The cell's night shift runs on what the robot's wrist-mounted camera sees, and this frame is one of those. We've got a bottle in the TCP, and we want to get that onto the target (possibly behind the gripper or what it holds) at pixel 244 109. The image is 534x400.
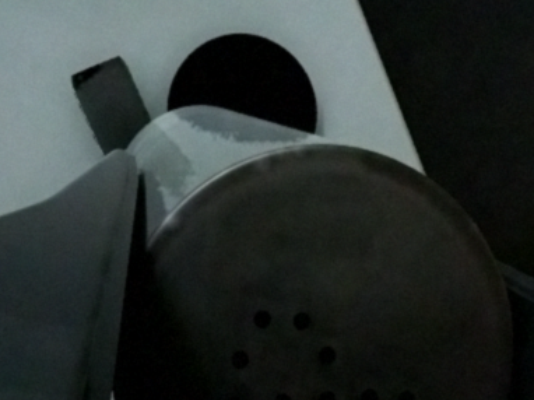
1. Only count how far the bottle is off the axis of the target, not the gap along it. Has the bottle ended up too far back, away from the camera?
No
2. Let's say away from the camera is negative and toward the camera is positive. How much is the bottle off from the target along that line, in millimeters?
+14 mm
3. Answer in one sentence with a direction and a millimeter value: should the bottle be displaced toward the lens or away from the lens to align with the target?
It should be displaced 14 mm away from the lens.
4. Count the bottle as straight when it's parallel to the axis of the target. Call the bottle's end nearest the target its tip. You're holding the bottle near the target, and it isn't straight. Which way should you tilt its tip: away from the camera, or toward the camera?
toward
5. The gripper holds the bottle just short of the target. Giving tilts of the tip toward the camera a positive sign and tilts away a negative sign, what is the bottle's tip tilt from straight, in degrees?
-7.7°
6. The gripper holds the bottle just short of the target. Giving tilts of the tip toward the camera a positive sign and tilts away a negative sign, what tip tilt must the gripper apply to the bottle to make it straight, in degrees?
+7.7°
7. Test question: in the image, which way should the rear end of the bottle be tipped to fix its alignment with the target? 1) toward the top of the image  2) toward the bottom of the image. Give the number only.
1
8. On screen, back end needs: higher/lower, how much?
Higher, 6.8°
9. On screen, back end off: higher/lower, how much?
Lower, 6.8°
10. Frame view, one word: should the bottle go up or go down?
up
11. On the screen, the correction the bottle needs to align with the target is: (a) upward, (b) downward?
(a) upward
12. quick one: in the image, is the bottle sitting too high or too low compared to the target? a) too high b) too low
b
